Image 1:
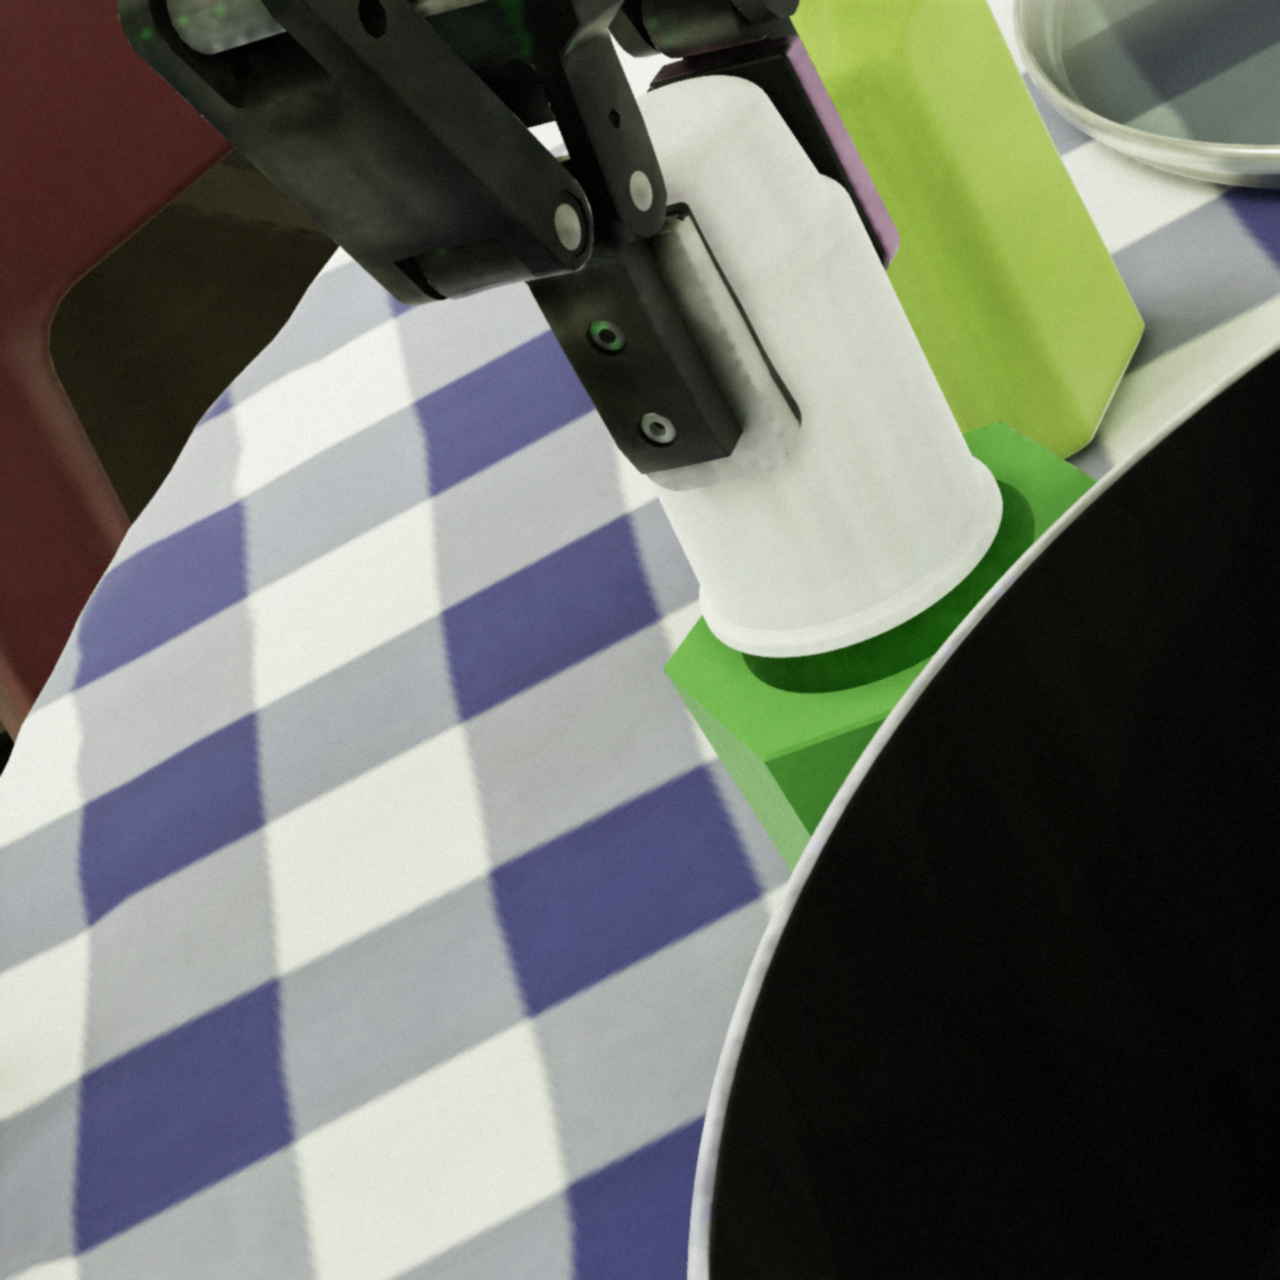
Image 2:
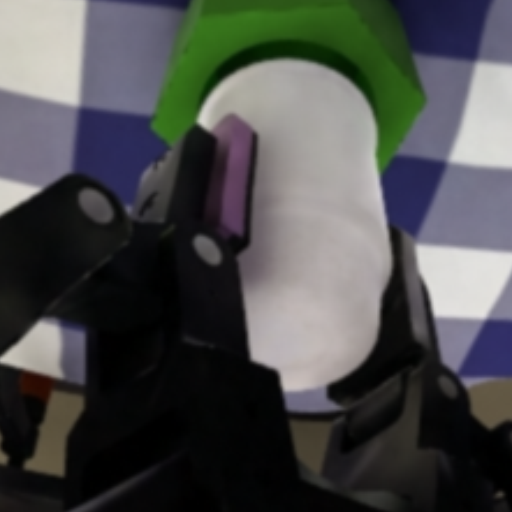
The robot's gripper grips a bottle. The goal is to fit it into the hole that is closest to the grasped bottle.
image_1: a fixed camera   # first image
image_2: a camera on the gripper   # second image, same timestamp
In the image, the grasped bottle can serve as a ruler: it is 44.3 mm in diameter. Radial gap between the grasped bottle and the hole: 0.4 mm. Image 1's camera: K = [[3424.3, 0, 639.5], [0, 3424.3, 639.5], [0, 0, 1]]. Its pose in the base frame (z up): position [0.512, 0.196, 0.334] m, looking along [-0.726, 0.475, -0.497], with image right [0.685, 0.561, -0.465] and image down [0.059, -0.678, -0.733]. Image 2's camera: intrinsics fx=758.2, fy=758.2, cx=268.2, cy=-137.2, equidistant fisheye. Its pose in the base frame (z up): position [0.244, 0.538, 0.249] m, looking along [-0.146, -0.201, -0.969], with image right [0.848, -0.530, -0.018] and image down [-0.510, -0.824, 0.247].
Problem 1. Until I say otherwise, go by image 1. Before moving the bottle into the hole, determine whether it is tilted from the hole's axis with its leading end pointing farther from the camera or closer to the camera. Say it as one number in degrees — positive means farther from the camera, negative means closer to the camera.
0
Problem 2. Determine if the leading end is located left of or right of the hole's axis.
left
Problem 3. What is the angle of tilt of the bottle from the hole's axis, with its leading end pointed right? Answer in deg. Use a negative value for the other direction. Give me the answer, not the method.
-4
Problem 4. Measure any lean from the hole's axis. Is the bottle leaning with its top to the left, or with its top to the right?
Top to the right
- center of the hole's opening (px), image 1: (885, 581)
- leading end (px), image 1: (852, 556)
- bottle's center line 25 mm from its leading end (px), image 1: (783, 411)
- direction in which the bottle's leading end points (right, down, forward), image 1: [0.40, 0.77, 0.50]
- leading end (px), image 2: (286, 138)
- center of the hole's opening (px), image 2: (287, 118)
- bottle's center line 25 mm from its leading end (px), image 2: (286, 196)
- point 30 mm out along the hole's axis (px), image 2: (288, 192)
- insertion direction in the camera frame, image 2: [0.02, -0.25, 0.97]
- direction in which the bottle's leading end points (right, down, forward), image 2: [0.01, -0.18, 0.98]
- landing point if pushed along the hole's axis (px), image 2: (285, 125)
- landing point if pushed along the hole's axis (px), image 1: (871, 589)
